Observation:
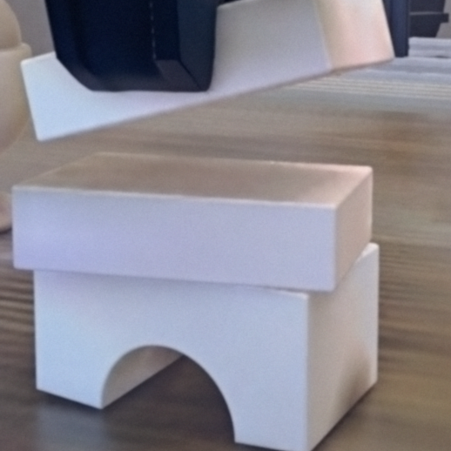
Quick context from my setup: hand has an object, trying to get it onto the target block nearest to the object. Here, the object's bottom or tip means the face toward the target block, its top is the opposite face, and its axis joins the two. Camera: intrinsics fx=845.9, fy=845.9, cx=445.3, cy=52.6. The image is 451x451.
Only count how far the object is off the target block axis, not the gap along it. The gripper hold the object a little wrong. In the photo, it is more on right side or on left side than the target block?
Right side
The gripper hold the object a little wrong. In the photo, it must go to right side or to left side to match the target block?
Left side
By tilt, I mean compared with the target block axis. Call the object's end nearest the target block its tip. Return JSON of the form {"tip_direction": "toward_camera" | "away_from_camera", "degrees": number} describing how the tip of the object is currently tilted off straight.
{"tip_direction": "toward_camera", "degrees": 10}
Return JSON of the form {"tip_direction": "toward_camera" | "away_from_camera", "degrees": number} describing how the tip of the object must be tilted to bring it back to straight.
{"tip_direction": "away_from_camera", "degrees": 10}
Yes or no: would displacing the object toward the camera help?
No
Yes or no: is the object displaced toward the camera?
Yes
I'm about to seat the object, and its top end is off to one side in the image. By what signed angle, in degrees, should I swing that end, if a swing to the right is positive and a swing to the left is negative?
12°
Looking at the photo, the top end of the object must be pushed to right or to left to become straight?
right
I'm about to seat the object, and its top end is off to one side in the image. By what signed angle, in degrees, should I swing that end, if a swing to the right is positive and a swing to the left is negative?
12°
